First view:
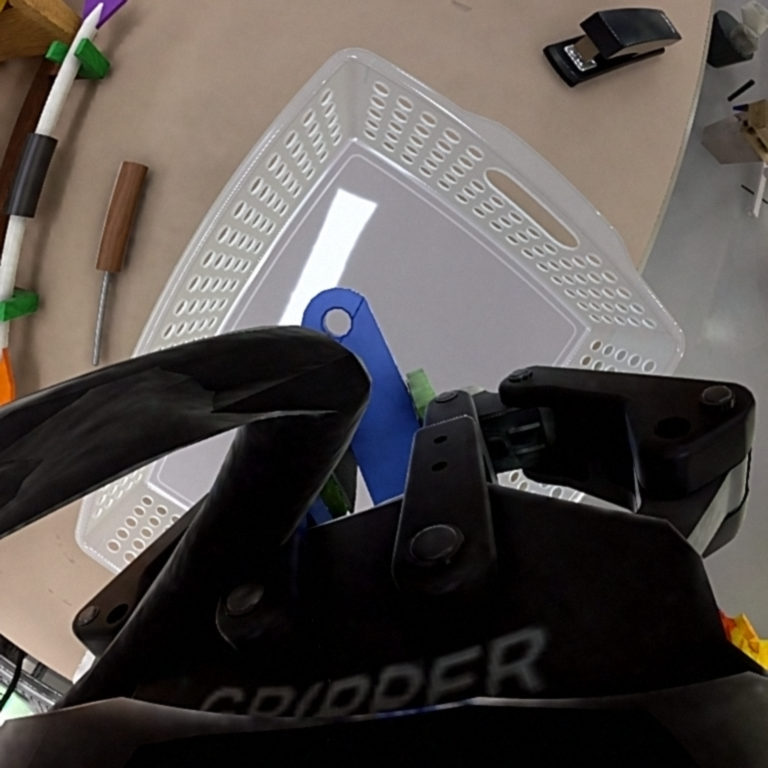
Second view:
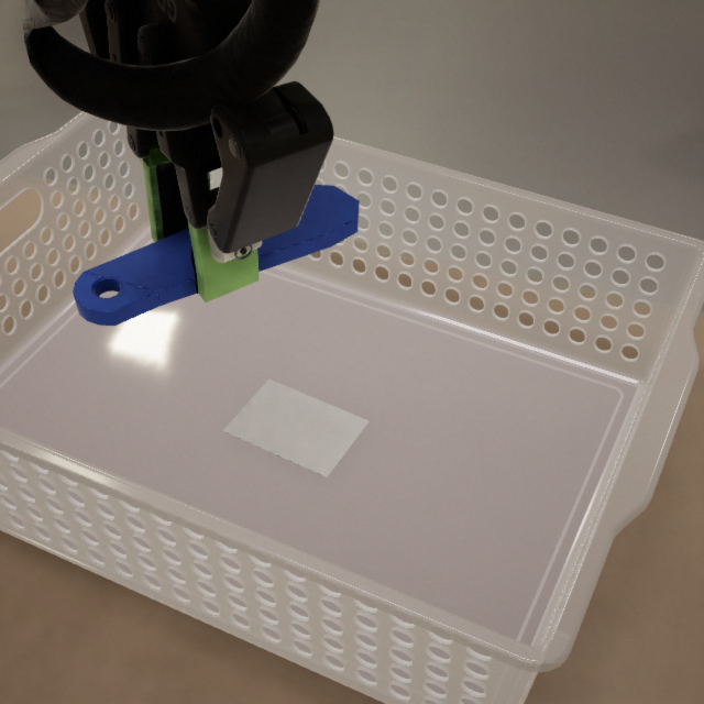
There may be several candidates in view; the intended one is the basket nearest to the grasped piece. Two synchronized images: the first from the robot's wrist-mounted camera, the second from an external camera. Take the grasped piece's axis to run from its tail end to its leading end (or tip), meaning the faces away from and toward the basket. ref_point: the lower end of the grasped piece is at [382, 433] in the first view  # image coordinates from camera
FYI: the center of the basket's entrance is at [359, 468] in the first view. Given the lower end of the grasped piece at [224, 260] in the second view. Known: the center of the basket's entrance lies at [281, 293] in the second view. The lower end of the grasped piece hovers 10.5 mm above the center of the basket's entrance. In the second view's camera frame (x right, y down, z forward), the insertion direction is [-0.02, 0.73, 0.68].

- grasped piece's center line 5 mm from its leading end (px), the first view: [382, 438]
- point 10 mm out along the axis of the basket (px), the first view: [359, 480]
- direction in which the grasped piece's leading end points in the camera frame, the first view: [0.00, -0.24, 0.97]
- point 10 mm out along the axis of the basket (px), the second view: [280, 272]
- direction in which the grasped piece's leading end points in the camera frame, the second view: [-0.01, 0.67, 0.74]
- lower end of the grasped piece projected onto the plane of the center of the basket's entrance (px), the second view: [225, 282]
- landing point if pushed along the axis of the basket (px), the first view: [380, 423]

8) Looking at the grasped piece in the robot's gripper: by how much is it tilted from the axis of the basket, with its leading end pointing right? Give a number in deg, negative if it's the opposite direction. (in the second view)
0.9

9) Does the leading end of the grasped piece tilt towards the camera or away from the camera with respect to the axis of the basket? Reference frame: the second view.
away

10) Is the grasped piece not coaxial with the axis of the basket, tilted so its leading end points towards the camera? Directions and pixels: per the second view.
no

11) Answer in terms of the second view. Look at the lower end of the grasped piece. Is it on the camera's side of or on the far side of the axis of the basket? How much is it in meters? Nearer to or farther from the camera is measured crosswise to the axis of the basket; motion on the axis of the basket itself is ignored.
far side, 0.0078 m
